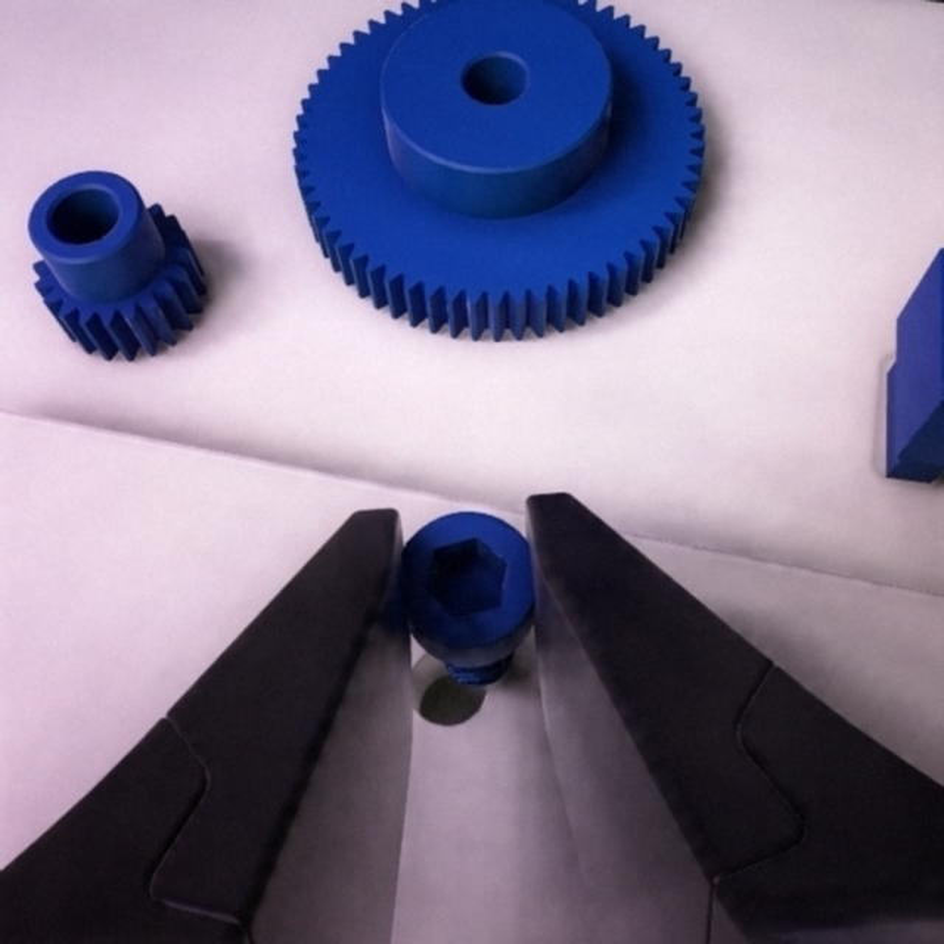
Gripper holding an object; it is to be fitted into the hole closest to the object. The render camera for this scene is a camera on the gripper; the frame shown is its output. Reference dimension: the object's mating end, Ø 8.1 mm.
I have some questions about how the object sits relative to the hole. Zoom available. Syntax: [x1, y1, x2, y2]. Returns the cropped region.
[350, 550, 620, 820]
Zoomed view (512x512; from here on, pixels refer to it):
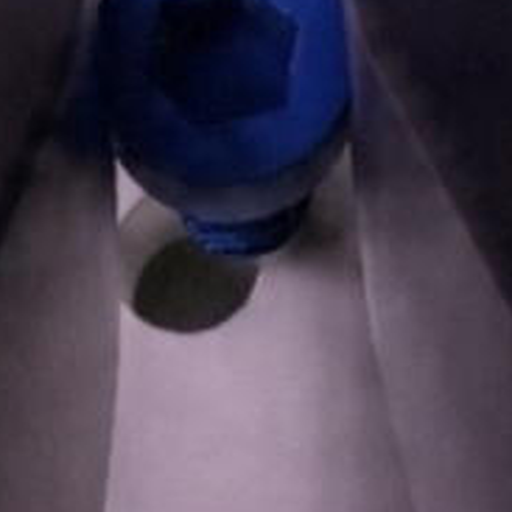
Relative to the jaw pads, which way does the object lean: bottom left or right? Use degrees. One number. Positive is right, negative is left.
0
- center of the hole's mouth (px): (186, 256)
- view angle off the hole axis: 13 deg
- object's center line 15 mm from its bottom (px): (233, 125)
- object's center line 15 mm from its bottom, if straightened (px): (232, 120)
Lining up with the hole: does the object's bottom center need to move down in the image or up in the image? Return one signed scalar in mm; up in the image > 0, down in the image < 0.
-3
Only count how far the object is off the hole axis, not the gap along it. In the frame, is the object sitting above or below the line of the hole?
Above
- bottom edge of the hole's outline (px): (186, 332)
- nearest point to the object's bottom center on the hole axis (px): (183, 244)
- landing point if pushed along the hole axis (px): (245, 204)
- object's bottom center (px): (243, 190)
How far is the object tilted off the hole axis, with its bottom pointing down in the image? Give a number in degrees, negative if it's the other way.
-1
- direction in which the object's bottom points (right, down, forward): [0.04, 0.39, 0.92]
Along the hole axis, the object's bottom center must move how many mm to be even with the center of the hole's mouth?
Can't tell exactly when looking along the axis: roughly 0 to 7 mm. A side view would help.
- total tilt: 1 deg
